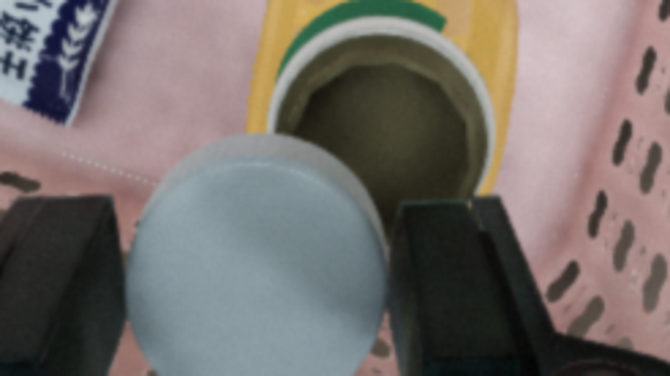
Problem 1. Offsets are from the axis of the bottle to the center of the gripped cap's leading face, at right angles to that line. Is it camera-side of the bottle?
No.
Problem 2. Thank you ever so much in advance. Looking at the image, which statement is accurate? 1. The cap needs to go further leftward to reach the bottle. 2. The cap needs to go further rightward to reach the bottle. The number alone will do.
2
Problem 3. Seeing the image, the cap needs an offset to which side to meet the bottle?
The right
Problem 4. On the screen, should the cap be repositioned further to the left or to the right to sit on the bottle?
It should be repositioned further to the right.
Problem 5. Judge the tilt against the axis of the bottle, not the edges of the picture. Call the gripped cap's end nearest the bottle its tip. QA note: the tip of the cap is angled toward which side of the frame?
Left
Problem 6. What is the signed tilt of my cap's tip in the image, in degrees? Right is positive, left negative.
-4°
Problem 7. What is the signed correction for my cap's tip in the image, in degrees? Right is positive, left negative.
4°
